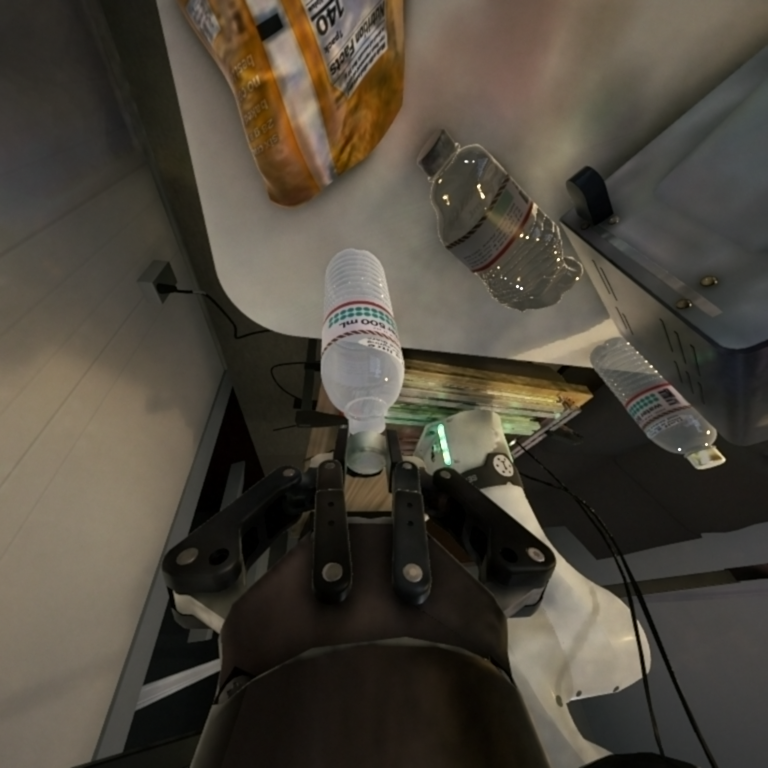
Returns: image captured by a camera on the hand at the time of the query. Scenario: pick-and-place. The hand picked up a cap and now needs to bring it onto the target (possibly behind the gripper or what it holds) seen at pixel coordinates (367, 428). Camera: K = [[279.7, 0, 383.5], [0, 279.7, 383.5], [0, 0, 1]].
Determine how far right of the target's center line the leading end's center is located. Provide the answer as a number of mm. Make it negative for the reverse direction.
-0.7
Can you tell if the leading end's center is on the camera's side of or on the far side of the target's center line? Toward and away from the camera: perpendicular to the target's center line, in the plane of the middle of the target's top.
far side
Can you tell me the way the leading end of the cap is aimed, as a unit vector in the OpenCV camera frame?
[-0.02, -0.62, 0.79]
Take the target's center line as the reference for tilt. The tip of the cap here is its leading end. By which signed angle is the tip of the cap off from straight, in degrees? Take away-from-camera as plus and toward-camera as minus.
+12.5°
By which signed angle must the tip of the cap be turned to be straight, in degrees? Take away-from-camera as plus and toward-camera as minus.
-12.5°
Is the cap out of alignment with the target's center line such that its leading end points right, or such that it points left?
right
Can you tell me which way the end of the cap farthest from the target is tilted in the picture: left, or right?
Left
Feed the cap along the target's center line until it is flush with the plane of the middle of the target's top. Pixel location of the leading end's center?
(366, 435)
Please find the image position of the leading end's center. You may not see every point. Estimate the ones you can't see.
(367, 444)
